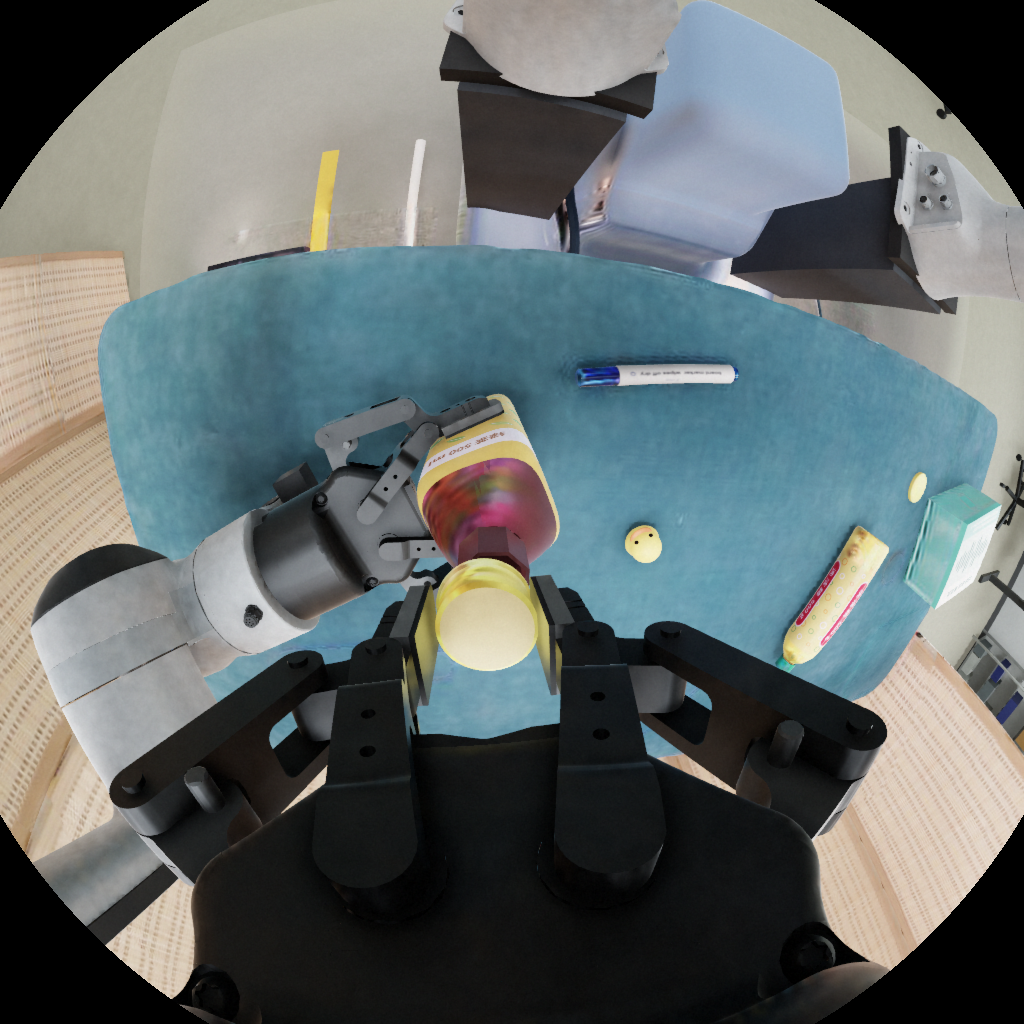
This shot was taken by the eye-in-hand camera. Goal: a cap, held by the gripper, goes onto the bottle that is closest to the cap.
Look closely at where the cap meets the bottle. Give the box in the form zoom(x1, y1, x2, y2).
zoom(420, 500, 600, 680)
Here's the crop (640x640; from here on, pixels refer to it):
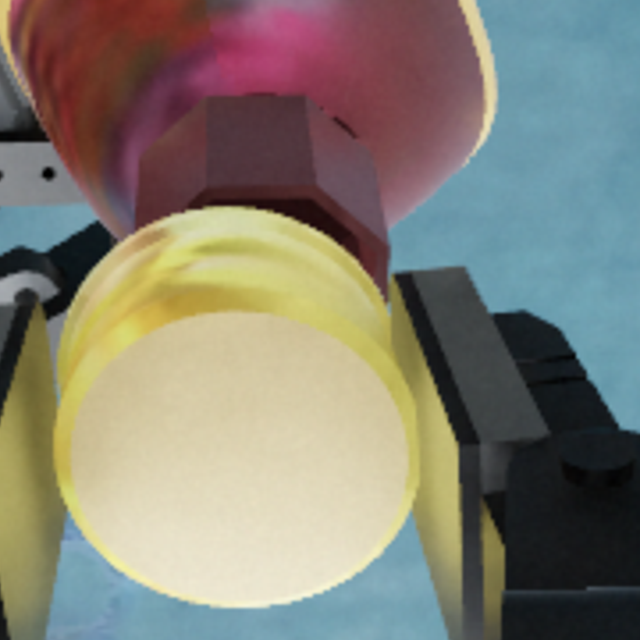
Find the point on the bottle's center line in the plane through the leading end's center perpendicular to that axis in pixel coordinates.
(264, 339)
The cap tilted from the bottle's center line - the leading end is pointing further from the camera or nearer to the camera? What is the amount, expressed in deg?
Further, 17°
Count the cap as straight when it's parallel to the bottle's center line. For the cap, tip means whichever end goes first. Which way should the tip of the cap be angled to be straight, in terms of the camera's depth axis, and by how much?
Toward the camera, 17°
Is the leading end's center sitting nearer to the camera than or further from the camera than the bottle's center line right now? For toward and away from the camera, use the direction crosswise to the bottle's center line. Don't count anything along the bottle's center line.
Further
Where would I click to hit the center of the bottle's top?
(261, 293)
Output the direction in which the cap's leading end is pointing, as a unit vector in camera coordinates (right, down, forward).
[-0.08, -0.16, 0.98]
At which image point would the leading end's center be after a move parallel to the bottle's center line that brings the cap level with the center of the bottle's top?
(226, 318)
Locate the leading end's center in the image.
(228, 364)
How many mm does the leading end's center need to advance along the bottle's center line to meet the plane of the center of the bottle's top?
7.5 mm
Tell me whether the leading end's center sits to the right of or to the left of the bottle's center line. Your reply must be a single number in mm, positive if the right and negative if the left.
-3.7
